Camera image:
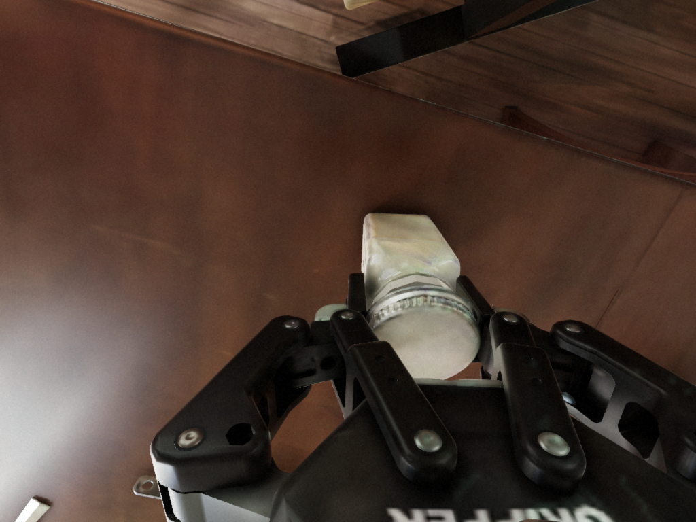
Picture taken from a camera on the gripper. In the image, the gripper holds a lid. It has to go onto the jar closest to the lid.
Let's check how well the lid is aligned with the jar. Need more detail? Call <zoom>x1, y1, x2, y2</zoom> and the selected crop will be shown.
<zoom>320, 230, 500, 410</zoom>
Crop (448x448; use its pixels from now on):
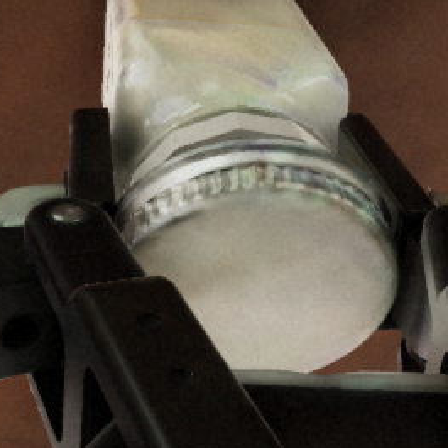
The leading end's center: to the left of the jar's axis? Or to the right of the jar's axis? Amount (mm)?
left, 0.2 mm
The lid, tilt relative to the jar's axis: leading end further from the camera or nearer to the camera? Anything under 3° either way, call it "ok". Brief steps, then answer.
Leading end at (244, 247)
10 mm back along its center line: (253, 296)
If it were straight, that would be at (254, 284)
The difference has a component of 12.2 px further from the camera
At about 5.73 px/mm, that's 12.2 / 5.73 = 2.1 mm
Its back end leans asin(2.1 / 10) = 12° that way, so its leading end points nearer to the camera
=> nearer
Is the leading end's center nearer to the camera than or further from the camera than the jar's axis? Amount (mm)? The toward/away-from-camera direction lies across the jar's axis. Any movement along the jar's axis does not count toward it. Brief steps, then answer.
Leading end at (244, 247), jar at (242, 236)
Gap along the axis ≈ 5.7 mm
Pushed straight on, it lands at (238, 227)
Its miss has a component of 9.7 px nearer to the camera
Scale that way ≈ 5.32 px/mm
Offset = 9.7 / 5.32 = 1.8 mm
=> nearer, 1.8 mm
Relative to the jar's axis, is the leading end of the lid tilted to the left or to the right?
right
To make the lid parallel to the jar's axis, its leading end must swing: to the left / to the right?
left
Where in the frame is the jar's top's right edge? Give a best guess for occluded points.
(359, 206)
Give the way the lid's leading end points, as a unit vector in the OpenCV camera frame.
[0.02, -0.57, 0.82]
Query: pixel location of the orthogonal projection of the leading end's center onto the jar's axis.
(247, 256)
